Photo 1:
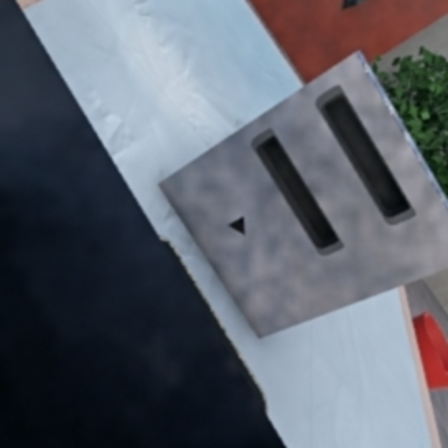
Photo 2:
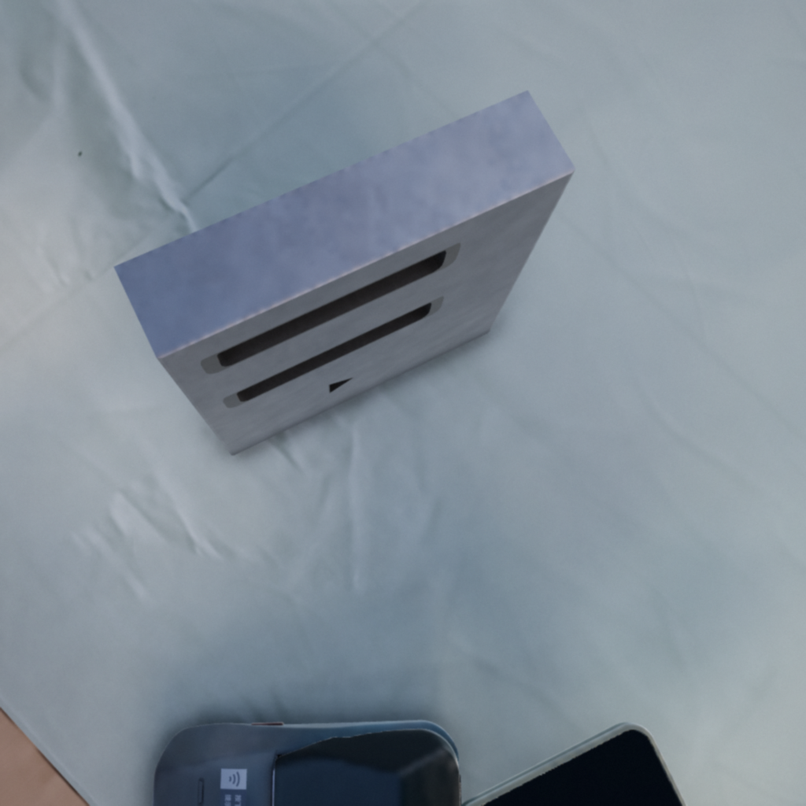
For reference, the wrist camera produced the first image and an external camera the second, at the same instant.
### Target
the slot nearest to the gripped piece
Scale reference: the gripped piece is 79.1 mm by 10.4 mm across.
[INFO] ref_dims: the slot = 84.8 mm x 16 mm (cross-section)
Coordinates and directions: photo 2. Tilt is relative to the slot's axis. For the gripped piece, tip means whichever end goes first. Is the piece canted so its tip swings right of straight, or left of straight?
Right
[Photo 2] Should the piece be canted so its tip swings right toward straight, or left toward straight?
Left
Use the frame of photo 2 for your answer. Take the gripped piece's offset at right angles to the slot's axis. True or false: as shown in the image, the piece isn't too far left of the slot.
False
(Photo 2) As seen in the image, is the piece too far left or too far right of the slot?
Too far left
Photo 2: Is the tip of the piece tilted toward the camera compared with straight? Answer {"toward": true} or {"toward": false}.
{"toward": false}
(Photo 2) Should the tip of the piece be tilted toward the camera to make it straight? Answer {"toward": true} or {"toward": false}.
{"toward": true}
